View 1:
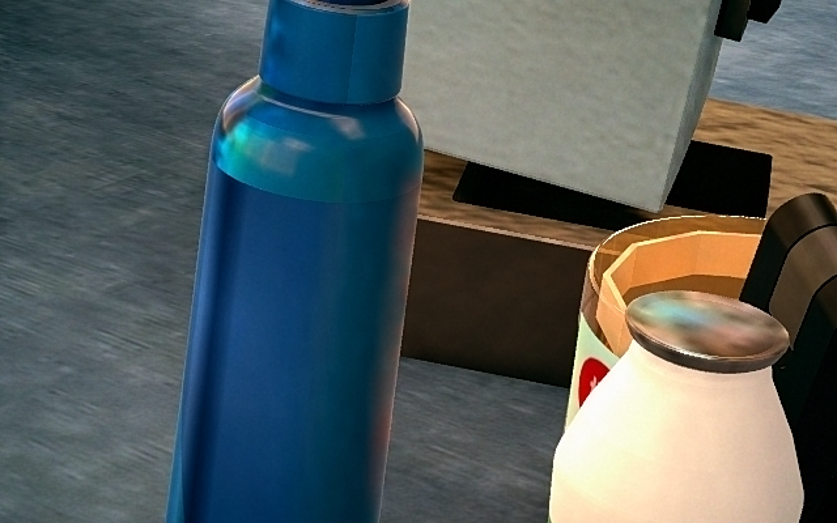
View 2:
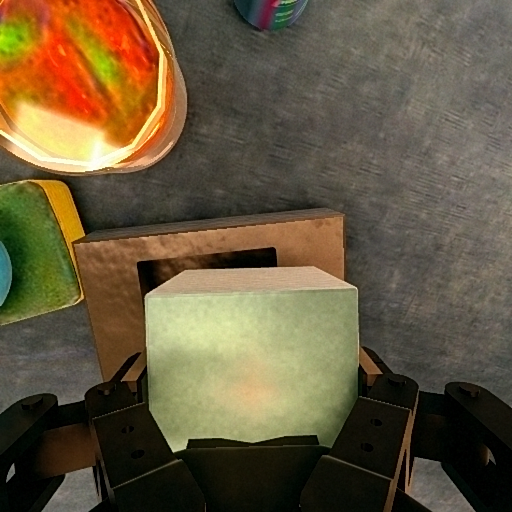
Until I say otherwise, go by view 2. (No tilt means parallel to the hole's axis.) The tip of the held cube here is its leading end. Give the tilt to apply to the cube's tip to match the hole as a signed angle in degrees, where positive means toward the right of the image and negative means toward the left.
-4°
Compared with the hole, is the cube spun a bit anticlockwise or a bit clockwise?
clockwise
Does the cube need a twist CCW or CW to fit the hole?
It needs a 4° twist CCW.
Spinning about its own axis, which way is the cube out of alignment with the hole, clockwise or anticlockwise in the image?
It's out clockwise.
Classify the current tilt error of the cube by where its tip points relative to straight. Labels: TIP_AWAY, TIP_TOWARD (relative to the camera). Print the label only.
TIP_AWAY
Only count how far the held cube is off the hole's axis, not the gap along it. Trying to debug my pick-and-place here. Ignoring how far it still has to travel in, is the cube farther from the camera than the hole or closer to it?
Farther
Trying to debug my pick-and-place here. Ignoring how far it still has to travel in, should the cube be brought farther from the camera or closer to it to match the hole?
Closer
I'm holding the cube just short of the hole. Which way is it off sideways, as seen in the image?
Right.
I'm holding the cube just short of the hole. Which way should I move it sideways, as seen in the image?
Left.
